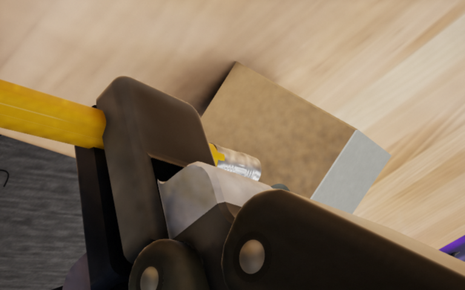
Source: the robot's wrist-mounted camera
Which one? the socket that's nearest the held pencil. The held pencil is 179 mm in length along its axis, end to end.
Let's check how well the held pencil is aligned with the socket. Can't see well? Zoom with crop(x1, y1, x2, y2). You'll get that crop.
crop(195, 20, 465, 290)
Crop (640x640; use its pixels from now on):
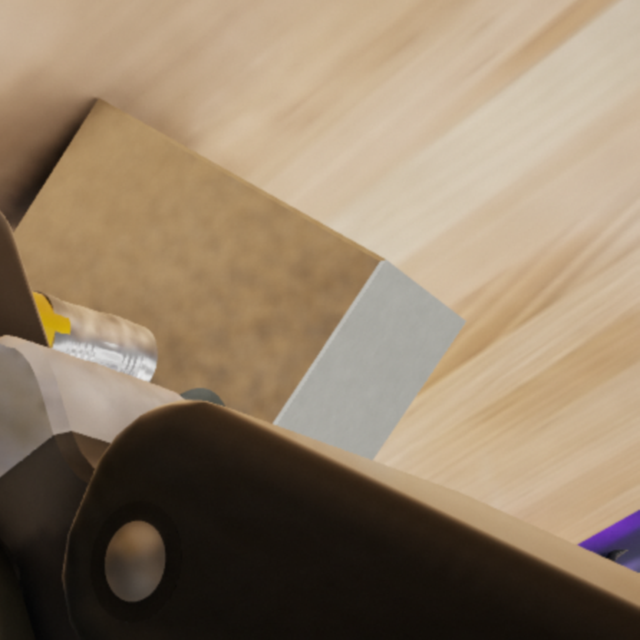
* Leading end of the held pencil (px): (131, 360)
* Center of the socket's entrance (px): (193, 425)
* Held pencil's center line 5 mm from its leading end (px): (99, 351)
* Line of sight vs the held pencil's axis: 41°
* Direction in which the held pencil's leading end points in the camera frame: [0.66, 0.21, 0.73]
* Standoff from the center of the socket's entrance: 34.6 mm
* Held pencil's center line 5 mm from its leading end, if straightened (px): (101, 345)
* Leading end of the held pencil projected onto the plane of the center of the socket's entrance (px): (296, 441)

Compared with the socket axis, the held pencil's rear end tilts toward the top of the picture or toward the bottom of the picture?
Down

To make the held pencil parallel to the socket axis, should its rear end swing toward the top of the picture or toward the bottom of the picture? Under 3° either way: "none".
Up

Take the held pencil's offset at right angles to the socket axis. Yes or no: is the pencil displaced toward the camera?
Yes

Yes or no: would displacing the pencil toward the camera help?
No
